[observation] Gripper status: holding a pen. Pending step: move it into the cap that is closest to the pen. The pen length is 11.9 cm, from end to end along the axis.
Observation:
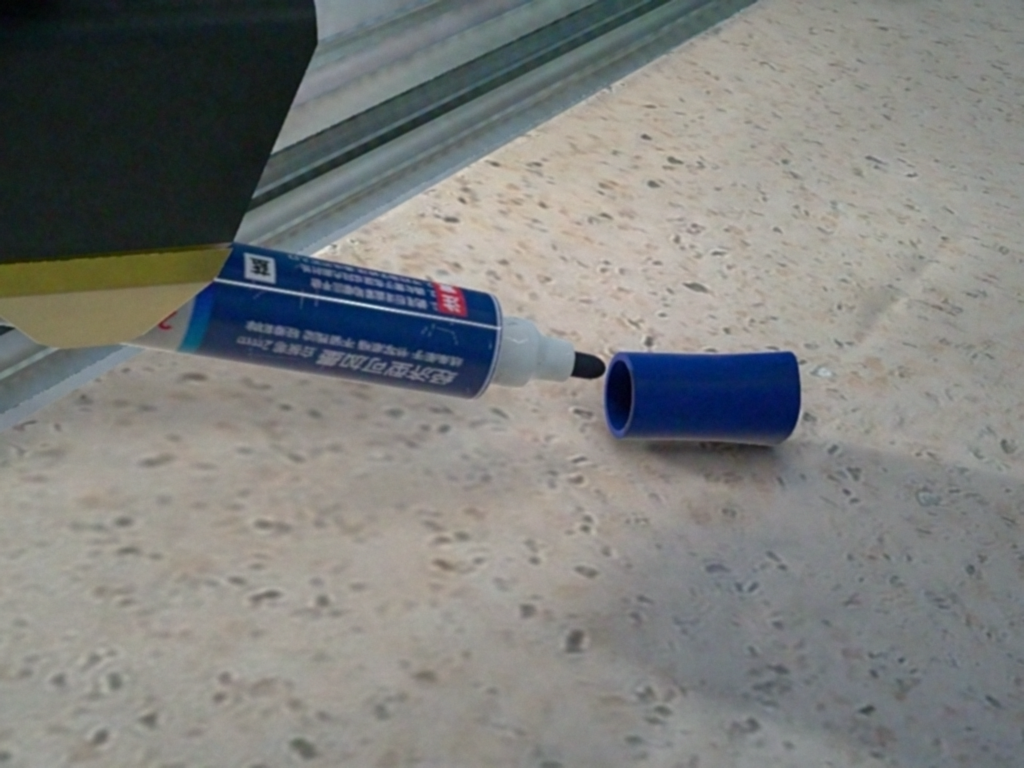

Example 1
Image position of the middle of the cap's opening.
[618, 395]
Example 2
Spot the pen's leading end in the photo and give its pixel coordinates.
[605, 369]
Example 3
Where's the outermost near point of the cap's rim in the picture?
[631, 395]
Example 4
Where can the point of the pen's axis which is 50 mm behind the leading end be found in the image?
[334, 320]
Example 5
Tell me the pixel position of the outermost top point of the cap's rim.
[619, 359]
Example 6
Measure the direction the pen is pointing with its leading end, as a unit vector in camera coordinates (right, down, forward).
[0.91, 0.16, 0.39]
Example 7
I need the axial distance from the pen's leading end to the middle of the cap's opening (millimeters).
3.6 mm
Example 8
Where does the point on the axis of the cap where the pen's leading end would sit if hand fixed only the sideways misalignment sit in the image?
[599, 394]
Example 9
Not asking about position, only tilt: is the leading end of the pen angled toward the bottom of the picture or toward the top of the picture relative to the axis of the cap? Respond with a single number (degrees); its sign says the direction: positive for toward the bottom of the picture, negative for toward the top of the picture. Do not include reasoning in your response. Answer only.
7.8
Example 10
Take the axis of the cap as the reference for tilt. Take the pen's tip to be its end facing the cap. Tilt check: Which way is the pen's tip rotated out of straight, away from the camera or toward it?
The tip is rotated 5.5° away from the camera.
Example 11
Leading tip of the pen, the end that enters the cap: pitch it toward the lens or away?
Toward the lens
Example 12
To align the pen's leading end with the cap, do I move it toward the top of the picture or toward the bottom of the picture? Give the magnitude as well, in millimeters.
down, 4.4 mm
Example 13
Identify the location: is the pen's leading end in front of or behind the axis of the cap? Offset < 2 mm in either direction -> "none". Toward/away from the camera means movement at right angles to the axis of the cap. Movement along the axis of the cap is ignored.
in front
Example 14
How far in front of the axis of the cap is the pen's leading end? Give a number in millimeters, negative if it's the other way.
2.5
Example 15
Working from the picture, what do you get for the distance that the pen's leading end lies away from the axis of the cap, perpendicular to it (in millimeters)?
5.1 mm
